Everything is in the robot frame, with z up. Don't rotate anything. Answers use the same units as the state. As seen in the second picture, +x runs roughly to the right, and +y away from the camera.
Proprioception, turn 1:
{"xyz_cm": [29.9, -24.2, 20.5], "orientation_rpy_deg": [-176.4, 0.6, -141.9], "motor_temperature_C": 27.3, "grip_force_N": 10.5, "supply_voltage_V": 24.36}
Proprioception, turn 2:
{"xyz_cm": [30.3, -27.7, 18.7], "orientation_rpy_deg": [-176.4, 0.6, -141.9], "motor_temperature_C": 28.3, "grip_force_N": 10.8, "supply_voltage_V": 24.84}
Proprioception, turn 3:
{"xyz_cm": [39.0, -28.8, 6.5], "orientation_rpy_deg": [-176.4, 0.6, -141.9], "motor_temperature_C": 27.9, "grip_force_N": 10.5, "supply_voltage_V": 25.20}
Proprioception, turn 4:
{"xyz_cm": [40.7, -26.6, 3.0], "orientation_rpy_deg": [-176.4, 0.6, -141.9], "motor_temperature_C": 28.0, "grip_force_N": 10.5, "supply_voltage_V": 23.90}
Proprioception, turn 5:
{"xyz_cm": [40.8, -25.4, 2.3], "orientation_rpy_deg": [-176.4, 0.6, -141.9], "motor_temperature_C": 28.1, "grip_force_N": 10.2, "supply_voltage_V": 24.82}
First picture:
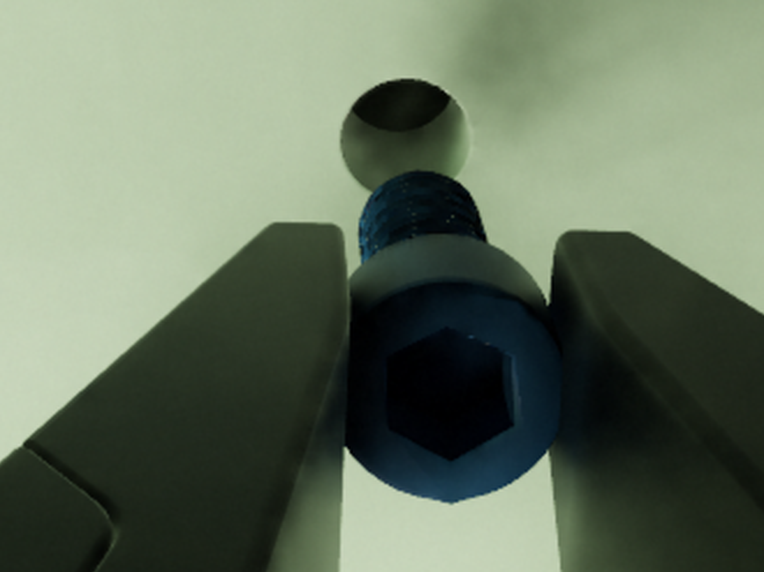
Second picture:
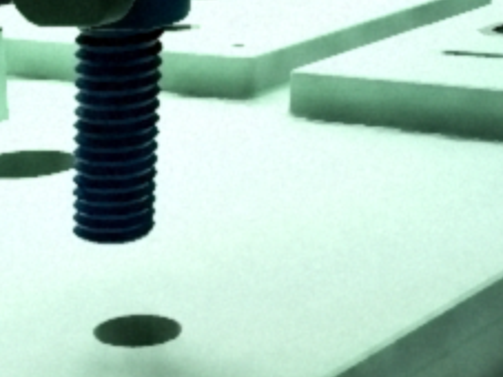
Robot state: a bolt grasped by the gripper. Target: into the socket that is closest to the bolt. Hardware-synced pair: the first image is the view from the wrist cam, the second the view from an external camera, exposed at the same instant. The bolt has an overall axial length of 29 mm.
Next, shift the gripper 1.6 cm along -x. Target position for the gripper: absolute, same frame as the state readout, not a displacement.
[39.2, -25.4, 2.3]
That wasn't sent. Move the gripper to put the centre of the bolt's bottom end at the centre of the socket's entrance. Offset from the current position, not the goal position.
[0.2, -0.1, -1.0]
